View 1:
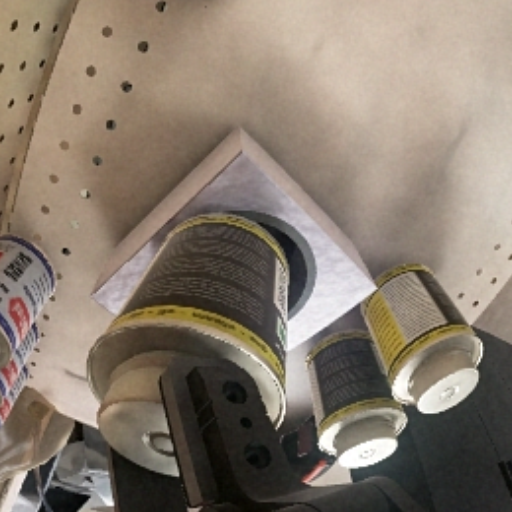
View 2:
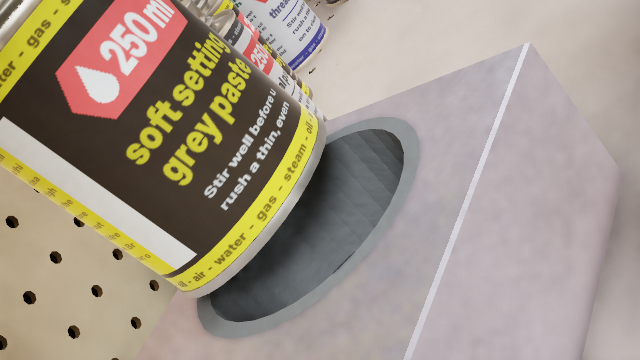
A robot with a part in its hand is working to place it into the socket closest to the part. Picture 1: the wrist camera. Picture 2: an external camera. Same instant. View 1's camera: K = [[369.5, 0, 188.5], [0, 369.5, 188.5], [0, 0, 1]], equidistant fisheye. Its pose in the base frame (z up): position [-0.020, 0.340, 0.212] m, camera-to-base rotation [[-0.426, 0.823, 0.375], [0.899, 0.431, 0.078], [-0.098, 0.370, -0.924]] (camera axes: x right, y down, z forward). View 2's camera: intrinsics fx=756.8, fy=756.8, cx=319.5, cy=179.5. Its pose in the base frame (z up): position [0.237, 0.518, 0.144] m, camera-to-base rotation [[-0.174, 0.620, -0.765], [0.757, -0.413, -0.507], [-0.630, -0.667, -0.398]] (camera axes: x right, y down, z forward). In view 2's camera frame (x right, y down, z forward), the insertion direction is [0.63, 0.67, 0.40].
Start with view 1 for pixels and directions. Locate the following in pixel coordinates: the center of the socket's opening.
[239, 281]

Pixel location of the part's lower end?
[221, 274]

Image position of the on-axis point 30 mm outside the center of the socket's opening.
[240, 319]

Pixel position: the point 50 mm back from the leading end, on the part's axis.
[200, 342]

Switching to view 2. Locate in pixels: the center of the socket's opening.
[302, 219]

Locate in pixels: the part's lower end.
[252, 204]

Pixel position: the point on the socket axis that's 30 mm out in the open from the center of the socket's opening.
[231, 147]

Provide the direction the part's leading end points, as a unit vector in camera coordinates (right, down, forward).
[0.74, 0.59, 0.33]

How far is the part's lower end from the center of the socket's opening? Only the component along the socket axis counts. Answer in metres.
0.009 m

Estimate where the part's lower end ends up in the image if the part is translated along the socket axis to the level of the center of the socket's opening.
[272, 224]

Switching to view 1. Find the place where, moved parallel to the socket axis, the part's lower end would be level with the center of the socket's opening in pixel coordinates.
[222, 264]

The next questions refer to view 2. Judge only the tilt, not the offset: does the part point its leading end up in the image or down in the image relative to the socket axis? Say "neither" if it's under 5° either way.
Up

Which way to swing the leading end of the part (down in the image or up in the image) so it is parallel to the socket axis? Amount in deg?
Down, 7°

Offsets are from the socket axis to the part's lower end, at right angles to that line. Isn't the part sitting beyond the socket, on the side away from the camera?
Yes

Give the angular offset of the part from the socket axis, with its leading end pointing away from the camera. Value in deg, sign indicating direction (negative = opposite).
-5

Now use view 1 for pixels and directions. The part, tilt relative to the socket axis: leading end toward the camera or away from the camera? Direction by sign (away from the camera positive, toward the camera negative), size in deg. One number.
+4

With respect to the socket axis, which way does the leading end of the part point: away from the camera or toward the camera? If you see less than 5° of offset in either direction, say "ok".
ok

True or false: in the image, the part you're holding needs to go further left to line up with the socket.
False

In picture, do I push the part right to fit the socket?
Yes
